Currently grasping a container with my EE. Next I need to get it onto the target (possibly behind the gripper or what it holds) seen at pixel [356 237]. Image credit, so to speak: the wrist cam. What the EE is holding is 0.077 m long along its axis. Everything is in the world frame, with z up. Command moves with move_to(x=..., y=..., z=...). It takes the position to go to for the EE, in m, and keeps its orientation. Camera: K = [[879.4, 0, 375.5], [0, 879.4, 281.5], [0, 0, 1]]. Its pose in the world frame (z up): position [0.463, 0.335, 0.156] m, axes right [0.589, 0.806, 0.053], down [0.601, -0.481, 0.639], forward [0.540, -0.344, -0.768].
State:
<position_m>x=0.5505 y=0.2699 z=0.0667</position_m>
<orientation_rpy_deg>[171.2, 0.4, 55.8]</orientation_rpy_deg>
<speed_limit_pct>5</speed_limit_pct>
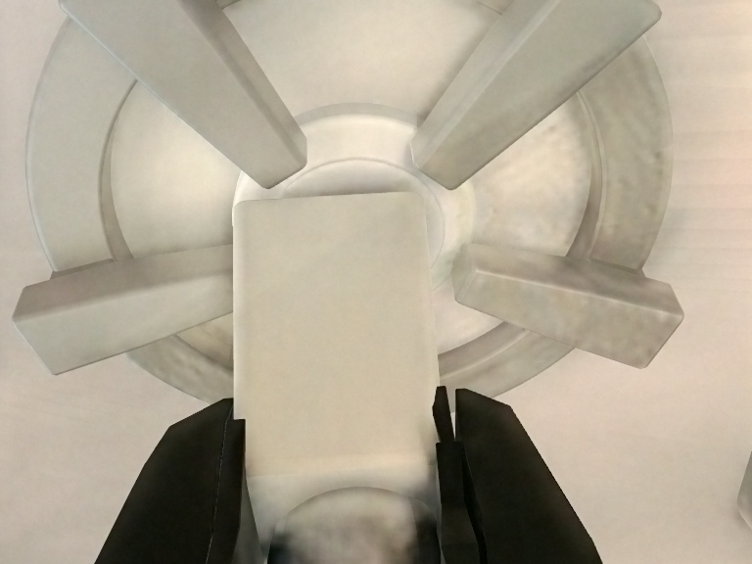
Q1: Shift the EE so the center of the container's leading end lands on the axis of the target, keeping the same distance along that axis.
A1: move_to(x=0.5535, y=0.2737, z=0.0667)

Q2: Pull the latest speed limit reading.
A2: 5%
